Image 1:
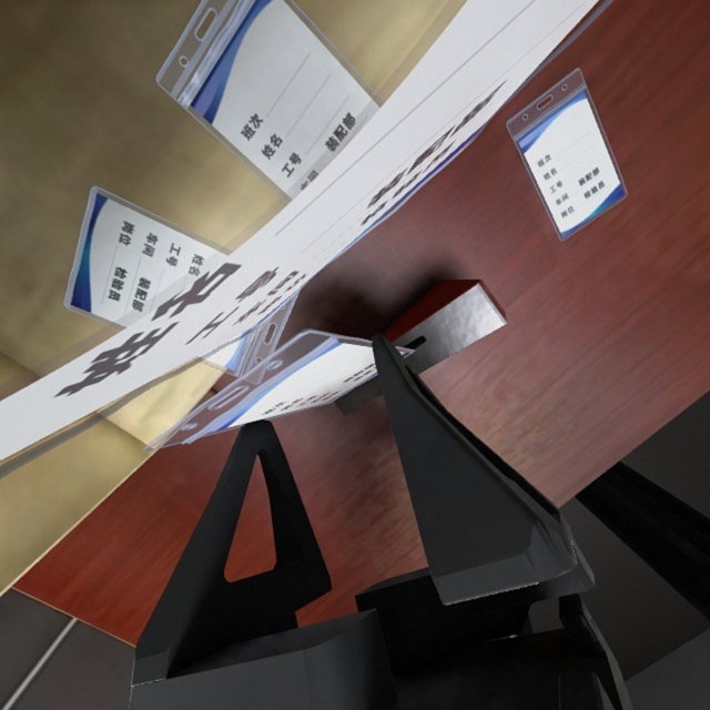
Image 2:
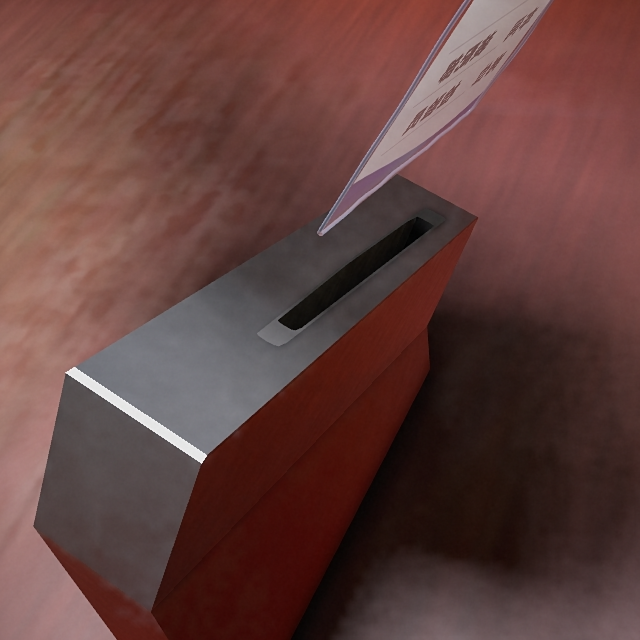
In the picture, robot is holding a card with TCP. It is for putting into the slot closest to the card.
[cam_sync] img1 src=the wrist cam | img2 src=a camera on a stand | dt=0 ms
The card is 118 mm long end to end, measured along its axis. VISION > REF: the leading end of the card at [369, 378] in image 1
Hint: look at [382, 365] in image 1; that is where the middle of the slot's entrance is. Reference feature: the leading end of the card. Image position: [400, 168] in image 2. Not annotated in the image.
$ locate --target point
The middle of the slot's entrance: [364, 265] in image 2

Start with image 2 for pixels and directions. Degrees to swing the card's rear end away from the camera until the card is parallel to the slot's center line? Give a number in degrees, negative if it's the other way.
+15
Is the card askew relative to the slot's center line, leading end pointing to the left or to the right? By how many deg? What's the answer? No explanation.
Left, 10°
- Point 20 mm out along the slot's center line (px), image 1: [371, 374]
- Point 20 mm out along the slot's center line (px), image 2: [394, 192]
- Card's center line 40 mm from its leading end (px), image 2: [499, 27]
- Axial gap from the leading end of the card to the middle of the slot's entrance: 26.0 mm
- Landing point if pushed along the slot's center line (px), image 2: [361, 264]
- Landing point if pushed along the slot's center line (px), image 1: [383, 365]
